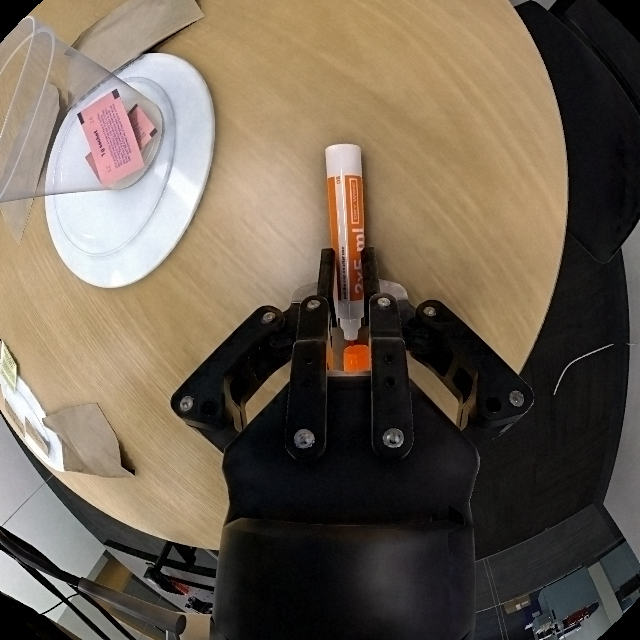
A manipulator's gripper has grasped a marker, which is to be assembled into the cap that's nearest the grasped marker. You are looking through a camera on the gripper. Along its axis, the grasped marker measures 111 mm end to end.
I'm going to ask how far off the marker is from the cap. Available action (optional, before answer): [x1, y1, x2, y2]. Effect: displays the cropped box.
[320, 280, 420, 380]
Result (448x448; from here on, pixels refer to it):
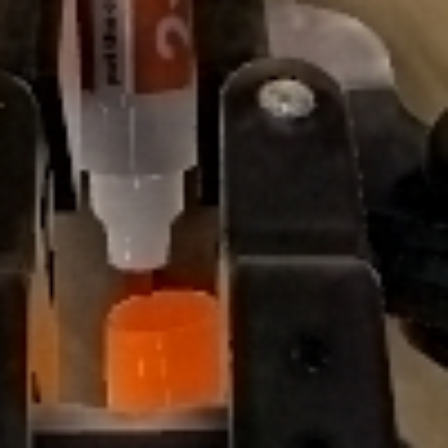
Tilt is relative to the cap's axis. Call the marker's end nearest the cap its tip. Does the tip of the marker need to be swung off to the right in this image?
Yes.
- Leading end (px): (139, 301)
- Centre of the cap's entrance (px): (162, 311)
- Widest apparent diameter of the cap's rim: 99 px
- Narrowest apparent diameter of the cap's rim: 38 px
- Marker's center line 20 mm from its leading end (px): (136, 151)
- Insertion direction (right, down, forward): [0.16, 0.95, 0.27]
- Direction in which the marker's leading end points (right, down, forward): [0.05, 0.96, 0.29]
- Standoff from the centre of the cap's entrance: 1.7 mm
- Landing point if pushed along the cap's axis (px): (141, 313)
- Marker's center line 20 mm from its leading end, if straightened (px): (118, 153)
